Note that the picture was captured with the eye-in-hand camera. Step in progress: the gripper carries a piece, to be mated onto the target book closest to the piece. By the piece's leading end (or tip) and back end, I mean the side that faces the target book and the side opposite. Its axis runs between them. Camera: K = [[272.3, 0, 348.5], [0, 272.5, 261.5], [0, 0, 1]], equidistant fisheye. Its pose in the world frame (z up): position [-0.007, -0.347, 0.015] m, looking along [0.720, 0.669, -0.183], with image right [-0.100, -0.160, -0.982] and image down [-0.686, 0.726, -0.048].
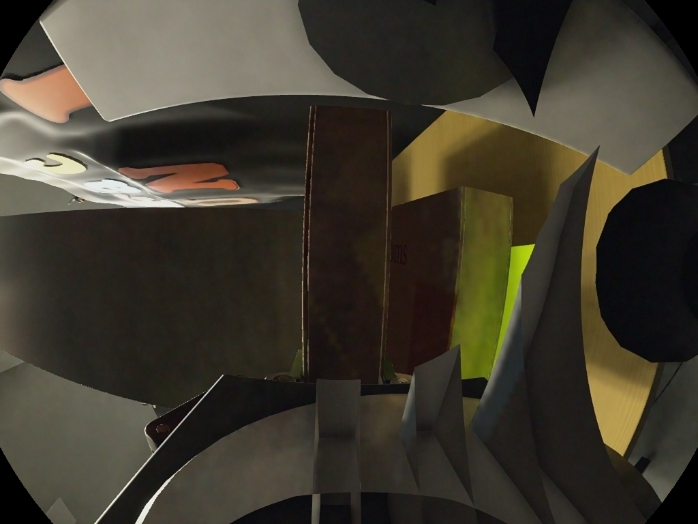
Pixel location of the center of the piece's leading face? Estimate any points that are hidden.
(359, 328)
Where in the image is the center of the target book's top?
(393, 343)
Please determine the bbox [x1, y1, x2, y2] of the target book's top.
[361, 184, 462, 506]
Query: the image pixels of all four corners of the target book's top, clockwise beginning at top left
(377, 210), (462, 184), (406, 506), (361, 403)
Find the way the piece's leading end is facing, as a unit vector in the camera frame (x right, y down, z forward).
[0.99, 0.02, 0.11]
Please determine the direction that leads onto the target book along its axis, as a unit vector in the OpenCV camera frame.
[0.98, 0.05, 0.18]
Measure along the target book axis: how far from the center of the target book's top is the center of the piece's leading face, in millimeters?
32.7 mm
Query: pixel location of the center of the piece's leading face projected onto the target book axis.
(357, 344)
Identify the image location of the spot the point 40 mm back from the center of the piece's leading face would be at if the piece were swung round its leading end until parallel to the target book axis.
(309, 328)
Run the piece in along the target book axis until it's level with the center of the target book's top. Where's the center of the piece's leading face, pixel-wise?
(397, 328)
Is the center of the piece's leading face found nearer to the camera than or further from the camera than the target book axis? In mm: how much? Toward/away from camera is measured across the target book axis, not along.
Unclear from this view: somewhere between 18.0 mm nearer and 7.0 mm nearer. A closer look or another angle would help.
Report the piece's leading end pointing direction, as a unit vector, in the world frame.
[-0.04, -0.07, -1.00]
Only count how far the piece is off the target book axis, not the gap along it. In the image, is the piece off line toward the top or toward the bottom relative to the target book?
Toward the top
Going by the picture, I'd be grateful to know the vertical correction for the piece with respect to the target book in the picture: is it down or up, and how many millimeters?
Down, 12.7 mm
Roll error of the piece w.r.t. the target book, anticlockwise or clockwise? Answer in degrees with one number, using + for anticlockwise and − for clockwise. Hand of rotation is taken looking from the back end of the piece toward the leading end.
1.5
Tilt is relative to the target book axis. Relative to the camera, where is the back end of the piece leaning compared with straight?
Away from the camera
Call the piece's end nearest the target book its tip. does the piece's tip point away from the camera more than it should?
no
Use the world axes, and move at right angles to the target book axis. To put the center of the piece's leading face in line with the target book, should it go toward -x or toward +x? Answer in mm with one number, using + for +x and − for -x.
-5.4
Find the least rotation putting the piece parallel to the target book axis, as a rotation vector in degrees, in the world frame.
[4, -2, 0]
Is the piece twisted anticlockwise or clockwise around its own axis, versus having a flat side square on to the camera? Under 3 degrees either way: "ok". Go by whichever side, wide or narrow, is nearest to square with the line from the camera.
clockwise
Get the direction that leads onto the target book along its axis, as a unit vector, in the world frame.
[0.00, 0.00, -1.00]
